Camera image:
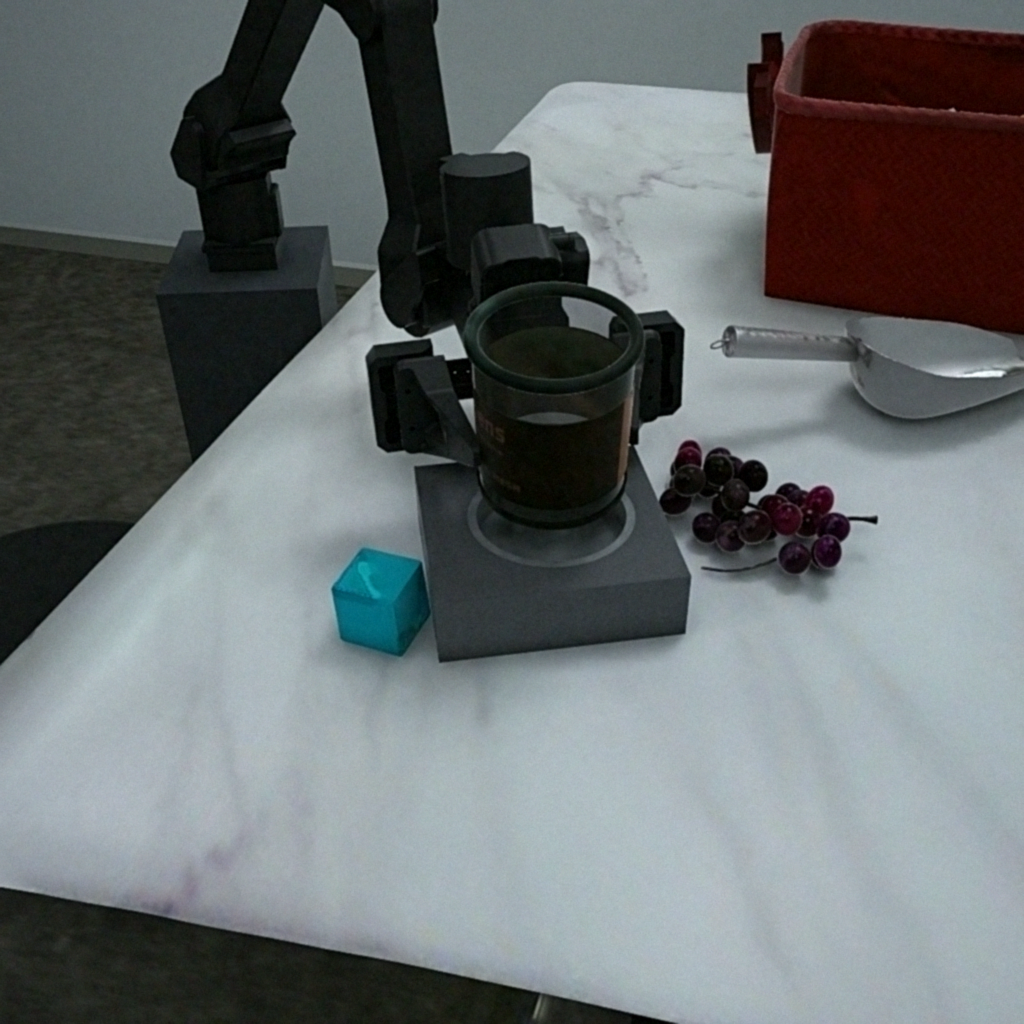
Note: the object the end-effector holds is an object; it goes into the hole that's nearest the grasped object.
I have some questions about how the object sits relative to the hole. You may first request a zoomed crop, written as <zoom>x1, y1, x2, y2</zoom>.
<zoom>260, 150, 720, 610</zoom>
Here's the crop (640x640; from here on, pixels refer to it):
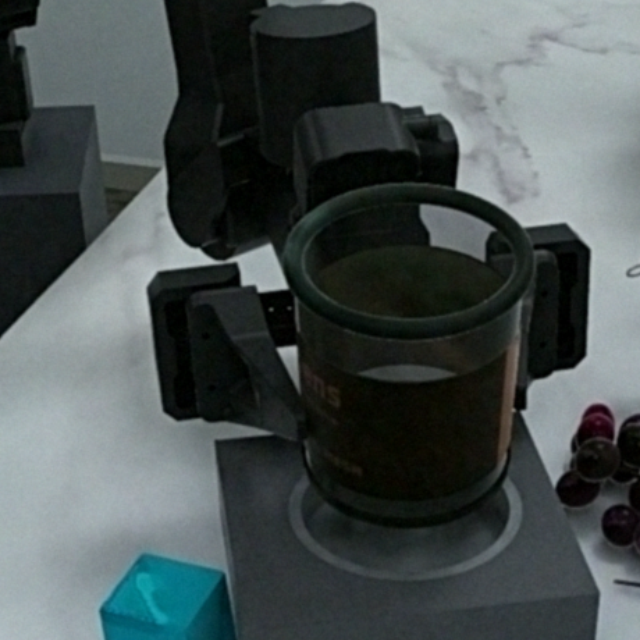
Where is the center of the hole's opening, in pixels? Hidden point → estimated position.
(405, 506)
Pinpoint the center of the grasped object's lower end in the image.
(406, 456)
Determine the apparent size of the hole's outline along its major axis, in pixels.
209
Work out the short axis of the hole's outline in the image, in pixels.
125
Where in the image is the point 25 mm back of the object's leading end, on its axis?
(406, 409)
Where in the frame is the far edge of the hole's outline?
(405, 446)
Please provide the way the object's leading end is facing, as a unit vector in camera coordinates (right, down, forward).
[0.02, 0.72, 0.70]
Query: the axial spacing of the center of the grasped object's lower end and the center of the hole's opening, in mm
25.4
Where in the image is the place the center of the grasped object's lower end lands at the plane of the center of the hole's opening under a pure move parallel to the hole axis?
(405, 506)
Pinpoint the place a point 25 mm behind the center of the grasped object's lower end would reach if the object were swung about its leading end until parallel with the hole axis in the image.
(406, 404)
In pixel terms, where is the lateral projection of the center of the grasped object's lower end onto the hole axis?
(405, 455)
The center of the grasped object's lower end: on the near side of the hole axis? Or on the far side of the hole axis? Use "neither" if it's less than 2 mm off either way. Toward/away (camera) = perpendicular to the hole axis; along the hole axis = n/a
neither
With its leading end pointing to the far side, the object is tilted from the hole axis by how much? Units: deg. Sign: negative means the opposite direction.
8
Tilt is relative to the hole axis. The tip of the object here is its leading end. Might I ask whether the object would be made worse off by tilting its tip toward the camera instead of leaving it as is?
No
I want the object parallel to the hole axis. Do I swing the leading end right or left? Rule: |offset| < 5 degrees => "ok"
ok
